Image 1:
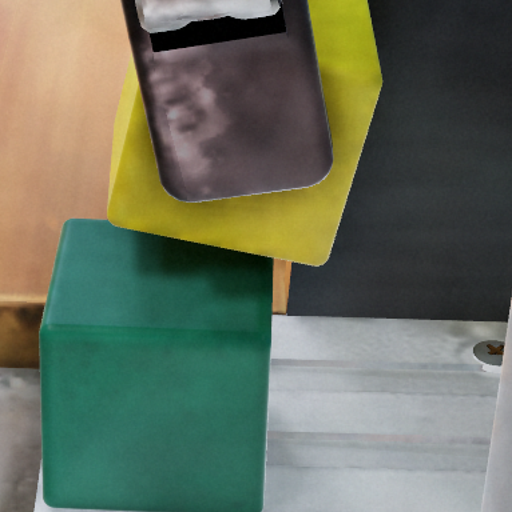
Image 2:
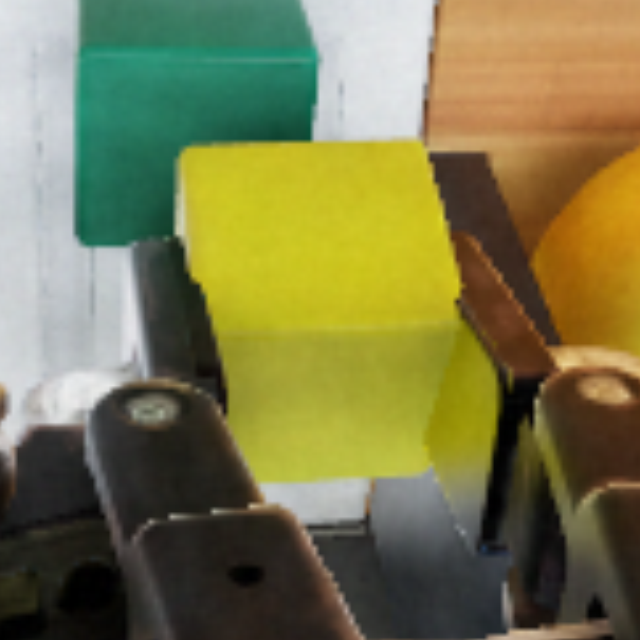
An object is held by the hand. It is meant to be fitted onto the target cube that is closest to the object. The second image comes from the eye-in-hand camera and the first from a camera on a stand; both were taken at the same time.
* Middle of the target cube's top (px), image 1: (163, 271)
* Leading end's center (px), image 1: (214, 197)
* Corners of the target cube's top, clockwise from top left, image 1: (64, 210), (274, 222), (271, 339), (39, 325)
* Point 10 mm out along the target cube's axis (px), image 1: (165, 206)
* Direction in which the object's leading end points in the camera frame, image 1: [-0.22, 0.87, 0.45]
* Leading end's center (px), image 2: (293, 223)
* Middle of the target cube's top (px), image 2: (195, 159)
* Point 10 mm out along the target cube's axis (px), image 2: (202, 205)
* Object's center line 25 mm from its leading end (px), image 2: (319, 383)
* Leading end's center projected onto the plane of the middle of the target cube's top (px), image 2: (288, 200)
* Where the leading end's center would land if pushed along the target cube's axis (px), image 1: (213, 228)
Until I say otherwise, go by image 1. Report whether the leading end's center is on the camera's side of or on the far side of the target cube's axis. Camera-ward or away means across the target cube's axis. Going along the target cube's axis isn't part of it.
Far side
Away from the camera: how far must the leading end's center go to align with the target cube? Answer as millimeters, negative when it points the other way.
-12
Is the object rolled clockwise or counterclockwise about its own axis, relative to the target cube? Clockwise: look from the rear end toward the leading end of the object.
Counterclockwise
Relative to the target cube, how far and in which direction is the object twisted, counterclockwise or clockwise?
It's twisted 2° counterclockwise.
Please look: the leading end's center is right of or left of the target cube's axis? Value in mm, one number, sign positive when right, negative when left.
7
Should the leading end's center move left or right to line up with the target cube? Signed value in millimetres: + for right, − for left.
-7
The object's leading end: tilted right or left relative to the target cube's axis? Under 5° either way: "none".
Left
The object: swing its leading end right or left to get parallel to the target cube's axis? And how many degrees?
Right, 10°
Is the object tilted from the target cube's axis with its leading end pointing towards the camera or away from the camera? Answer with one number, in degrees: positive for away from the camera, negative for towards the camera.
-1
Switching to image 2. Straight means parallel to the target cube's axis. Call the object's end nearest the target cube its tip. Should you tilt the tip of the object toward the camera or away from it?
away
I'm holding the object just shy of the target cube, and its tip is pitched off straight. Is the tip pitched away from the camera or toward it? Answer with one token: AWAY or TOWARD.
TOWARD
